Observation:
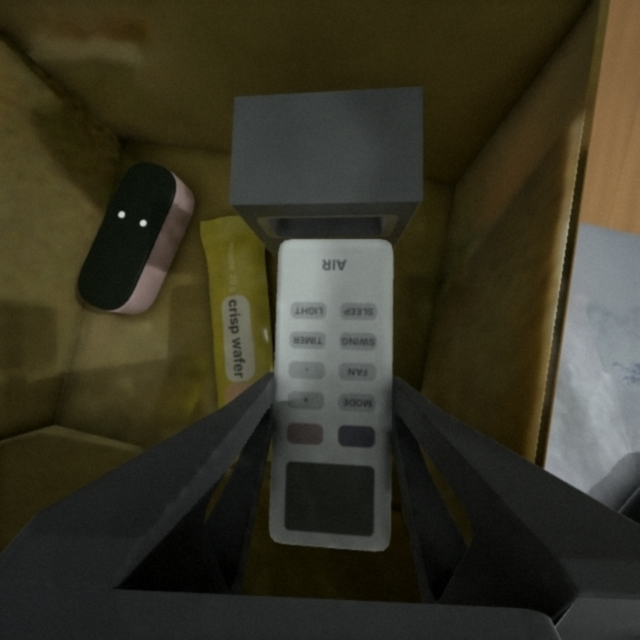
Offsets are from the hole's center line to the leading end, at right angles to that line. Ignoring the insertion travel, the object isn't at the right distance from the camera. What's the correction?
Move it farther from the camera.
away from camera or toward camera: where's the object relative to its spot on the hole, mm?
toward camera, 2.8 mm
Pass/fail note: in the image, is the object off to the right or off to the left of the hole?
Off to the right
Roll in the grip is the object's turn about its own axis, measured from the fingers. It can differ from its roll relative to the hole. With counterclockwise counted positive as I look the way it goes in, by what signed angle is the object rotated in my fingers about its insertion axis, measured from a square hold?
3°
